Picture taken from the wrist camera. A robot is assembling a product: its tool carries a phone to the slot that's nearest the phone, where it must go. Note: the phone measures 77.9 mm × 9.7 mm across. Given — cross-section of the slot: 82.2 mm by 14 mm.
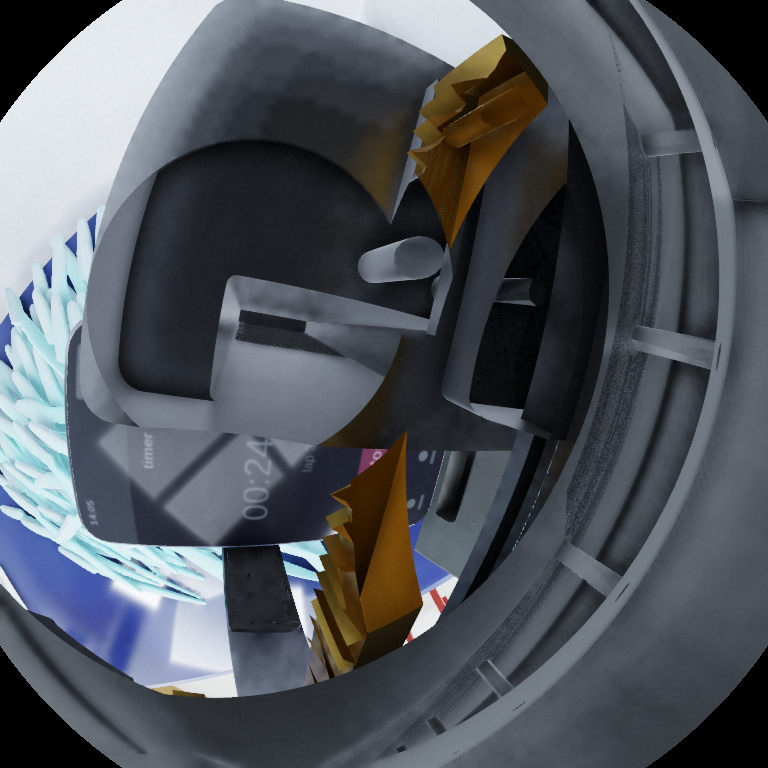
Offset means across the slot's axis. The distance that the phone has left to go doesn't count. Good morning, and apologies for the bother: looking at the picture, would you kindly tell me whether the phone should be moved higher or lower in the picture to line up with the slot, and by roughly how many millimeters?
Lower, by 1.4 mm

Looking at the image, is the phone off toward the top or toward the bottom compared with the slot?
It's off toward the top of the image.

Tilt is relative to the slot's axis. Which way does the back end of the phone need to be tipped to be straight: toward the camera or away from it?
The back end needs to be tipped toward the camera.

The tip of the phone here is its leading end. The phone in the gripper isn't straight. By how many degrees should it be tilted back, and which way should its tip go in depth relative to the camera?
10°, tip away from the camera

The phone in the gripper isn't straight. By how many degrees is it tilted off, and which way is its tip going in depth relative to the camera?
10°, tip toward the camera

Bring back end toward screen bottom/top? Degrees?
Toward screen bottom, 5°

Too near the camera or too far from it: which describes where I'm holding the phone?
Too far from it.

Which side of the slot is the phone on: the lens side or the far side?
the far side

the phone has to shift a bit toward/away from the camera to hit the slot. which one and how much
toward, 3.3 mm
